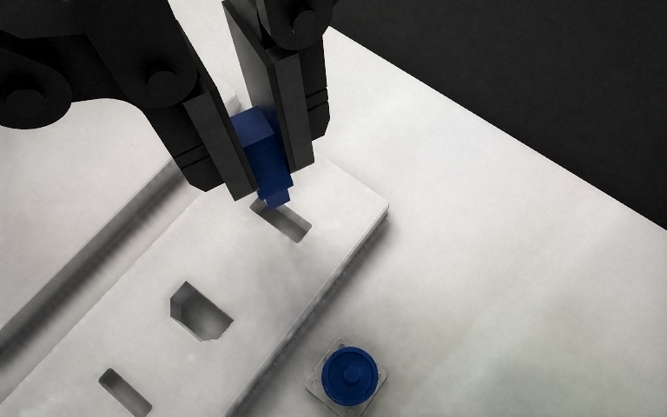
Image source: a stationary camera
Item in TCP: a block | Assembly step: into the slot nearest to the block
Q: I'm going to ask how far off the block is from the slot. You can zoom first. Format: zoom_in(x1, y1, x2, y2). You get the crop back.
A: zoom_in(150, 60, 350, 260)
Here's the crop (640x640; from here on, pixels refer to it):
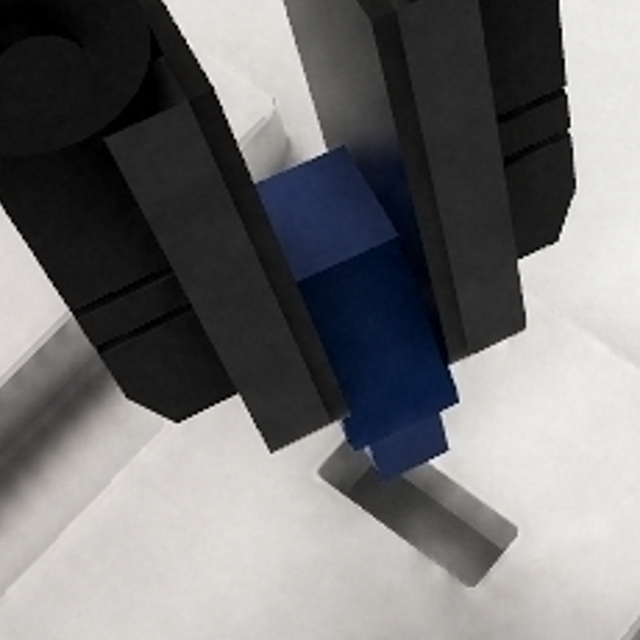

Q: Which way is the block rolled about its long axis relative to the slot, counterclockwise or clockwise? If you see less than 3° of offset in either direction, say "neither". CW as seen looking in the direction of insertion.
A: Clockwise

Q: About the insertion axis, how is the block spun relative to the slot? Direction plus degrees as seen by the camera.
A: CW 24.7°

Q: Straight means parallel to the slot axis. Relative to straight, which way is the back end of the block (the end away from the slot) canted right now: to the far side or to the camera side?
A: Far side

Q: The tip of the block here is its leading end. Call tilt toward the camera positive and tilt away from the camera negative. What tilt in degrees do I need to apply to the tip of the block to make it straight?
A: -4.4°

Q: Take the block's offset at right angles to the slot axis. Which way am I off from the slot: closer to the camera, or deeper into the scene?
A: Deeper into the scene.

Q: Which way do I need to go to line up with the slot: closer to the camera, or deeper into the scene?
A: Closer to the camera.

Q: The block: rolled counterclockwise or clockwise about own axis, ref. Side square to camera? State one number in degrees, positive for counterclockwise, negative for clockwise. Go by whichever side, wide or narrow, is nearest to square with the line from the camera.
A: 9.2

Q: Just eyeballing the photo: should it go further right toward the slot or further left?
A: It should go further right.
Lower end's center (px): (372, 387)
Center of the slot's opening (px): (417, 501)
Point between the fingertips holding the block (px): (330, 255)
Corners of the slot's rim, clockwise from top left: (365, 416), (521, 530), (472, 590), (315, 473)
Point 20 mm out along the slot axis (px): (396, 416)
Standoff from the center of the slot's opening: 14.6 mm
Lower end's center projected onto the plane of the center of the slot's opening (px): (390, 451)
